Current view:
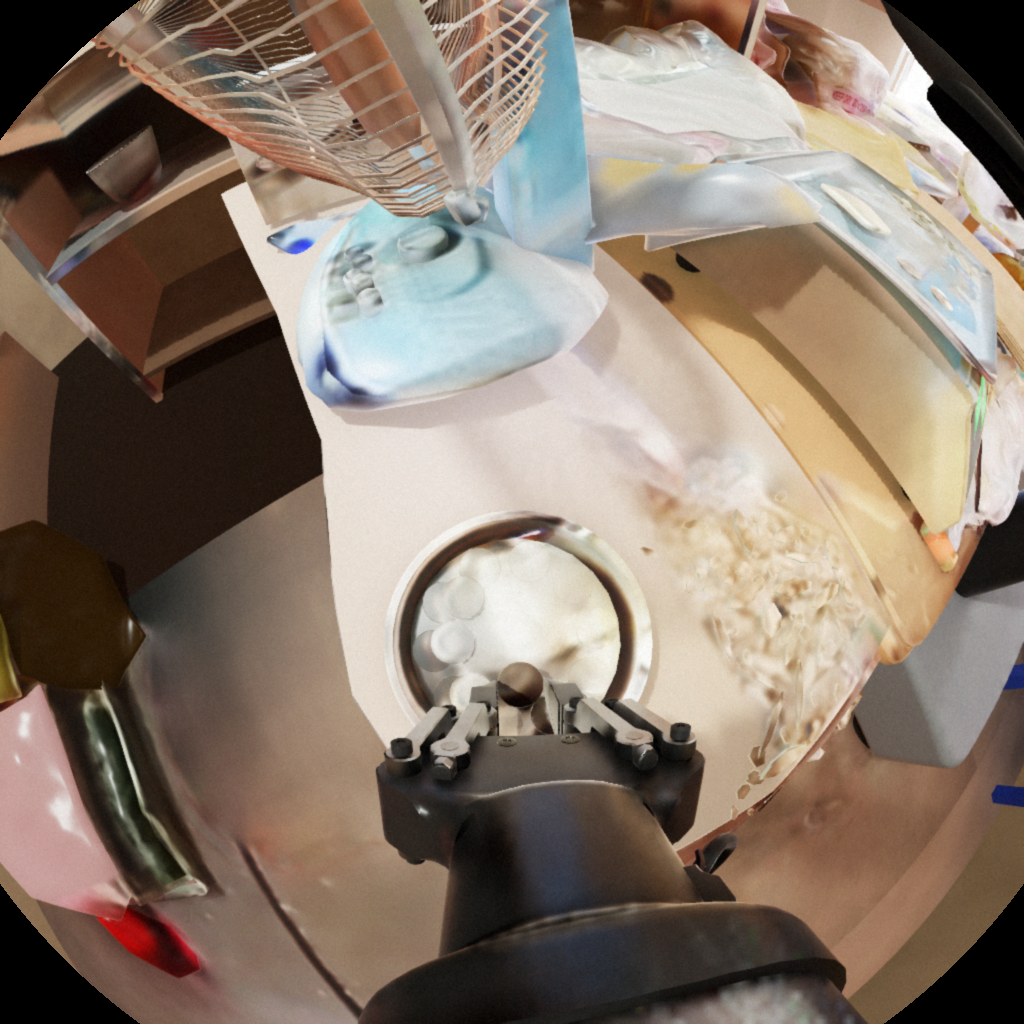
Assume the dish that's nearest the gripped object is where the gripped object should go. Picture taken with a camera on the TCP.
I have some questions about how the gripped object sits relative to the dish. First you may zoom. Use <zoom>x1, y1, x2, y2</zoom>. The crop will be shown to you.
<zoom>190, 350, 800, 960</zoom>
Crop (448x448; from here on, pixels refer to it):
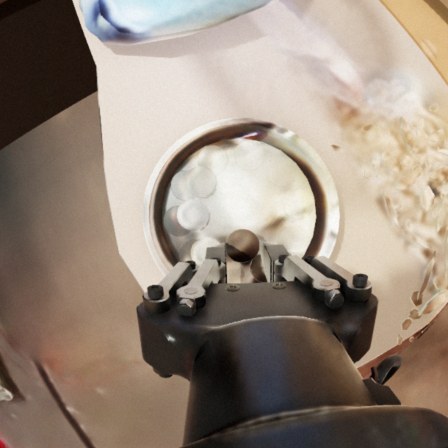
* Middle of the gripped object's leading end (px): (242, 245)

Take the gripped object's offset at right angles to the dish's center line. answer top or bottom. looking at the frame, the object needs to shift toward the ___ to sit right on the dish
top
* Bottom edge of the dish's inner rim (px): (241, 305)
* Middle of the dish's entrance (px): (241, 213)

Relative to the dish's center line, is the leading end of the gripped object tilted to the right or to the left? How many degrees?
Unclear from this view: probably between 20.0 degrees left and 65.0 degrees right. I'd look again from closer, or from another side.
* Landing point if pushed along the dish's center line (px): (242, 245)
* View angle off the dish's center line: 2.0 degrees
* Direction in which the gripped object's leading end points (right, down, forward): [-0.04, 0.19, 0.98]

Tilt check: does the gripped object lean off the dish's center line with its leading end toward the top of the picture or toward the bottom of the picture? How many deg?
Hard to tell from this view: somewhere between 28.0 degrees up and 58.0 degrees down. I'd look again from closer, or from another side.
